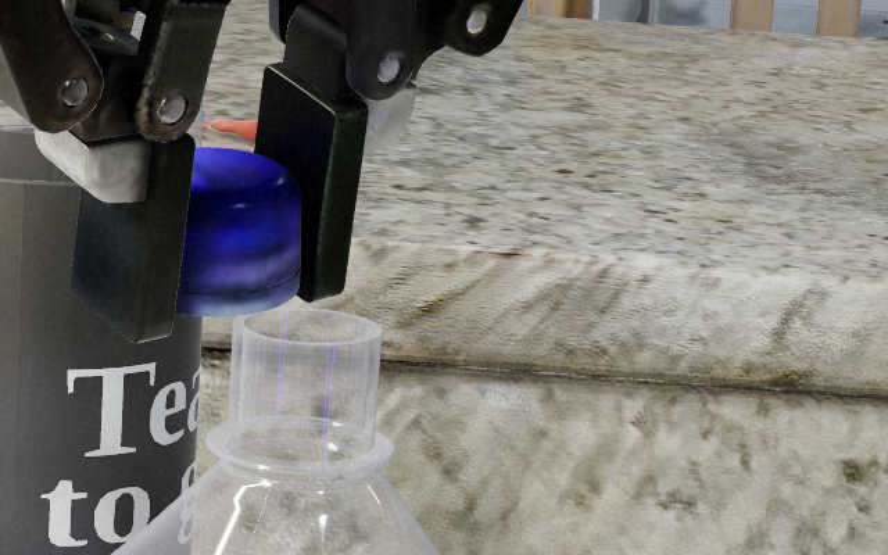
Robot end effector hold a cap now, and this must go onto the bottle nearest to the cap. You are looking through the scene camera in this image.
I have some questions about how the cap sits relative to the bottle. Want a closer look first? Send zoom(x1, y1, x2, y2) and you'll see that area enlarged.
zoom(0, 45, 510, 555)
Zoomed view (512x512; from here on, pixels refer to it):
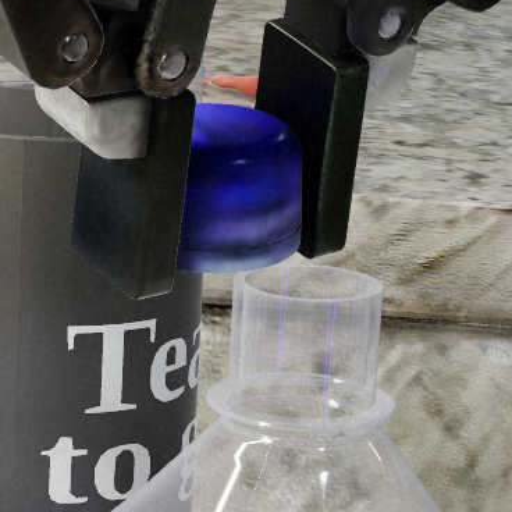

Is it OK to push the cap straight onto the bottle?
Not yet. Swing the cap's rear end 9° away from the camera, pivoting on its leading end. Move the cap 16.9 mm right and 6.2 mm towards the camera. Then guide it straight on.

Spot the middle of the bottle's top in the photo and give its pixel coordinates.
[308, 282]

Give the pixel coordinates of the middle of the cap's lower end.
[210, 238]

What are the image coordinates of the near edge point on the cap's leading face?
[207, 273]

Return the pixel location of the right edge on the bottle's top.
[383, 285]

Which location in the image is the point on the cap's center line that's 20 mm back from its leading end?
[214, 128]

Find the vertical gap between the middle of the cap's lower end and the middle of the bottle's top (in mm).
5.1 mm

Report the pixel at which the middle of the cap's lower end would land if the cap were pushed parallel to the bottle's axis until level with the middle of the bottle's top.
[209, 267]
